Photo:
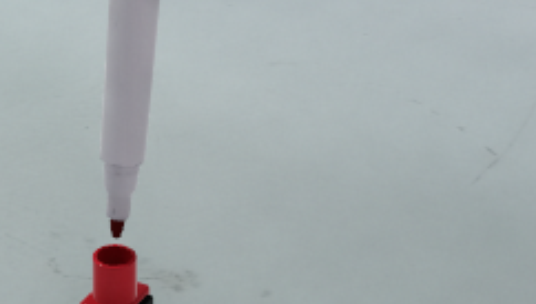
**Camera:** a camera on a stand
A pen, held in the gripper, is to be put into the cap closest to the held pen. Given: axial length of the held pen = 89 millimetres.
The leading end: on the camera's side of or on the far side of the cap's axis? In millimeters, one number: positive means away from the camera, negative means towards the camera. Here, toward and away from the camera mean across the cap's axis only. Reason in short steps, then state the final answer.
Leading end at (116, 237), cap at (114, 255)
Gap along the axis ≈ 2.7 mm
Pushed straight in, it lands at (116, 248)
Its miss has a component of 7.5 px away from the camera
Scale that way ≈ 2.58 px/mm
Offset = 7.5 / 2.58 = 2.9 mm
=> 2.9
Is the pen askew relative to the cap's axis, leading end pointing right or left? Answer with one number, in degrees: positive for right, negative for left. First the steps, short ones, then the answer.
Leading end at (116, 237)
30 mm back along its center line: (126, 101)
If it were straight, that would be at (114, 102)
The difference has a component of 12.5 px right
At about 5.27 px/mm, that's 12.5 / 5.27 = 2.4 mm
Its top leans asin(2.4 / 30) = 5° that way, so its leading end points left
=> -5
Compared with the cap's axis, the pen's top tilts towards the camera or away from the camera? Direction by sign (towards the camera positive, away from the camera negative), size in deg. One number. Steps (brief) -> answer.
Leading end at (116, 237)
30 mm back along its center line: (126, 101)
If it were straight, that would be at (114, 102)
The difference has a component of 1.8 px away from the camera
At about 2.08 px/mm, that's 1.8 / 2.08 = 0.9 mm
Its top leans asin(0.9 / 30) = 2° that way, so its leading end points towards the camera
=> -2
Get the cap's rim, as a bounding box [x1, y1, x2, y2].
[96, 246, 132, 265]
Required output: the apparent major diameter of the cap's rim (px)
36 px
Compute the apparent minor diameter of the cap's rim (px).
19 px
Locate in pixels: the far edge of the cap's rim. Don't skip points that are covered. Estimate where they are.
(114, 246)
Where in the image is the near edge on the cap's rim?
(114, 265)
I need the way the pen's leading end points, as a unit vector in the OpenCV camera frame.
[-0.10, 0.85, 0.52]
